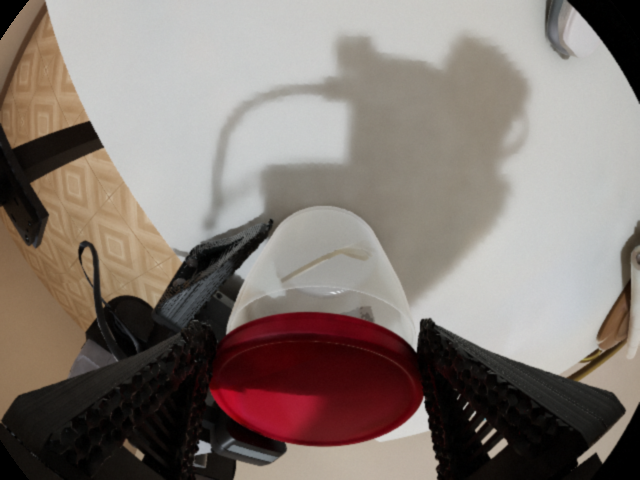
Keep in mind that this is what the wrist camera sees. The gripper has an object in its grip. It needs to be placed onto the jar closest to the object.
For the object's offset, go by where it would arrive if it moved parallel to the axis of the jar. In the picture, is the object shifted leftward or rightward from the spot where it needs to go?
It's shifted leftward.
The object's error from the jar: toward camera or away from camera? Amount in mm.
Away from camera, 9 mm.
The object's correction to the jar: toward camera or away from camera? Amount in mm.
Toward camera, 9 mm.
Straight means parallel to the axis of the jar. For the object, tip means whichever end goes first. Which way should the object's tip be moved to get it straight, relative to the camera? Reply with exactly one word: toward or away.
toward
